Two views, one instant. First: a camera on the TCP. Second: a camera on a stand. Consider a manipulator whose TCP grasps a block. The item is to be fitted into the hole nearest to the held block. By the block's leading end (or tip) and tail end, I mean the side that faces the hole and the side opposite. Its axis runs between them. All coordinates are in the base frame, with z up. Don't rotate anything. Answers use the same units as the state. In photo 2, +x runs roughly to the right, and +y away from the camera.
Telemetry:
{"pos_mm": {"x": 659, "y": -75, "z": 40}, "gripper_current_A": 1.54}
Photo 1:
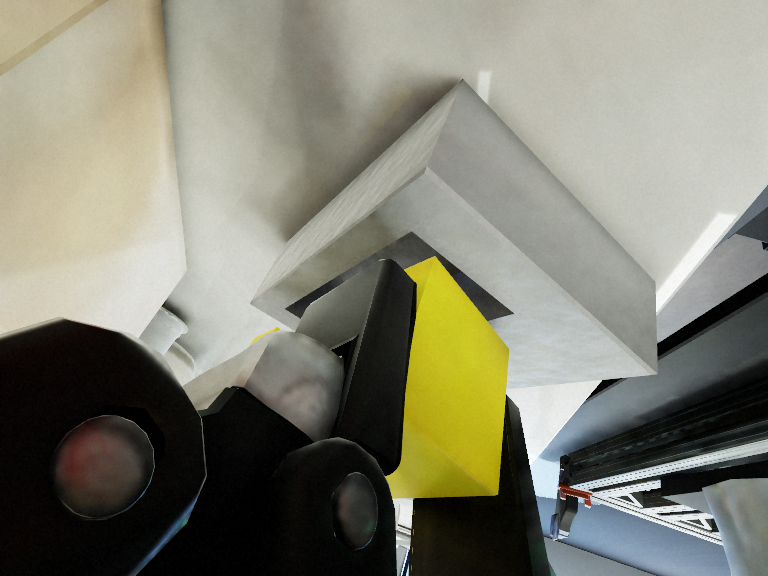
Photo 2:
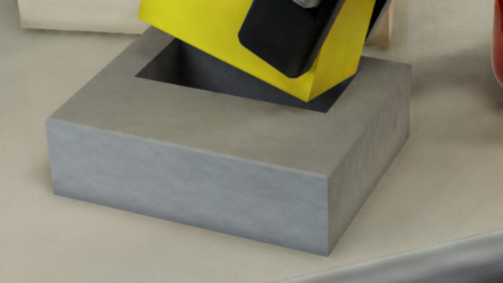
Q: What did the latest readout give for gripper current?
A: 1.54 A
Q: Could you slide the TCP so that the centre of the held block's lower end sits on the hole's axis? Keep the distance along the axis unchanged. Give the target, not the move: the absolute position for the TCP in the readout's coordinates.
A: {"x": 659, "y": -75, "z": 40}
